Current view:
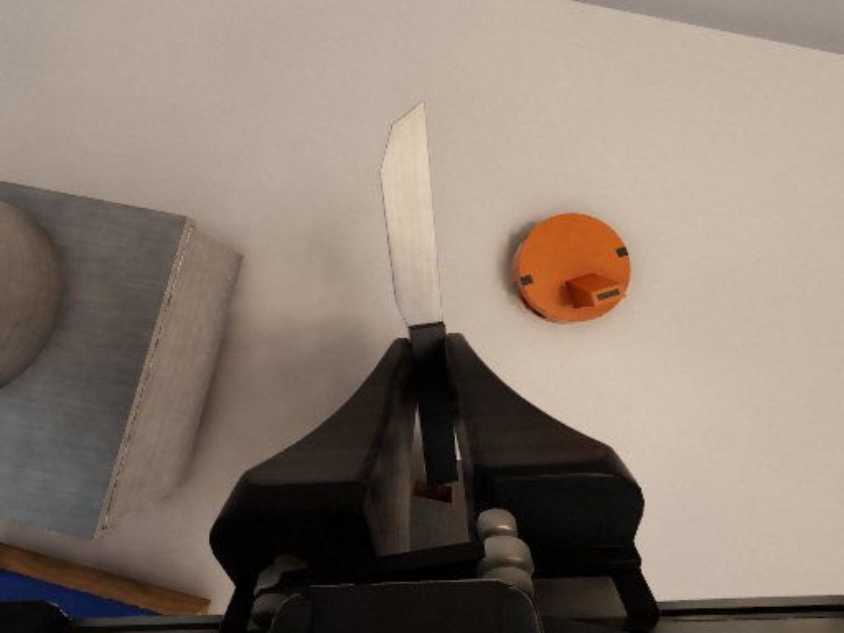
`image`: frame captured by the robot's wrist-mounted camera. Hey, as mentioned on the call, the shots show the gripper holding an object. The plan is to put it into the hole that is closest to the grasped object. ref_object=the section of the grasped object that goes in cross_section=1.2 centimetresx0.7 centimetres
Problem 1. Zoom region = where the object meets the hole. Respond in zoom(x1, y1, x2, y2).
zoom(340, 370, 510, 540)
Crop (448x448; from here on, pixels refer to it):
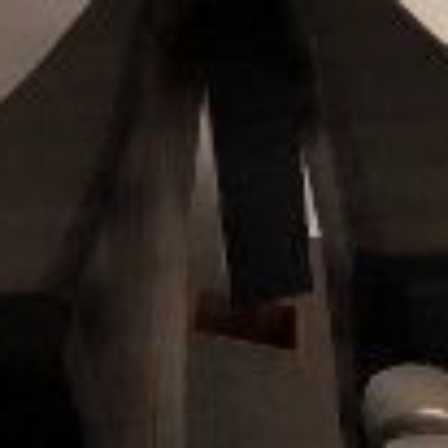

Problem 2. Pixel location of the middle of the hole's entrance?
(246, 318)

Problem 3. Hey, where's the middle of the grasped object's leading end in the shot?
(268, 284)

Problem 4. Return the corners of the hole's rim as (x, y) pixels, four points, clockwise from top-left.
(198, 287), (296, 306), (298, 351), (192, 330)

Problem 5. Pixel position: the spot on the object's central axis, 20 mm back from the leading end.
(256, 166)

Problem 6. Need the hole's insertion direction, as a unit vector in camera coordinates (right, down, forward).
[-0.17, 0.98, 0.14]

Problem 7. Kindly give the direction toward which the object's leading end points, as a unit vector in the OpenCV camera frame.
[0.10, 0.96, 0.27]

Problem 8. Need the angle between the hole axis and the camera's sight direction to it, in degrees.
55

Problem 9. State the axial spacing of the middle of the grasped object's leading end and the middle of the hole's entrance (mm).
6.2

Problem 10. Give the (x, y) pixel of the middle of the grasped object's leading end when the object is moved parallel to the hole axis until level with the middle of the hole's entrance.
(260, 322)

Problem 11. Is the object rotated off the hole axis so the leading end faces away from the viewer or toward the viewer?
away

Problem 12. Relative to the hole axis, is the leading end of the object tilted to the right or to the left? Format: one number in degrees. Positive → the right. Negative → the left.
14

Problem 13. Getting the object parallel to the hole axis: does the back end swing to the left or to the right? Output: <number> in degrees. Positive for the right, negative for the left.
14

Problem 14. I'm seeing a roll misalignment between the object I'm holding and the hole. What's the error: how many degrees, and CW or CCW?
13° CCW

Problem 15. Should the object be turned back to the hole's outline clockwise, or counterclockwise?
clockwise
